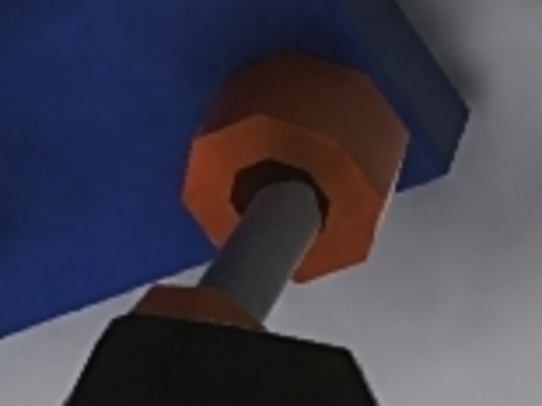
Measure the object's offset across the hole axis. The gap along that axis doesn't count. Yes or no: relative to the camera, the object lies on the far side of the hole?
No

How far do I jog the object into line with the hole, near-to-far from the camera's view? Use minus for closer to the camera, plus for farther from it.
+4.4 mm

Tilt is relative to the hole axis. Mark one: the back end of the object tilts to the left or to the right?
left

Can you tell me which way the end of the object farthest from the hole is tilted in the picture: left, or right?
Left

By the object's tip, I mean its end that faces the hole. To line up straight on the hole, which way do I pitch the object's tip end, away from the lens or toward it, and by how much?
Toward the lens, 6°

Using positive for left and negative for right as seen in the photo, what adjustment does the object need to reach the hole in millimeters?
+1.5 mm
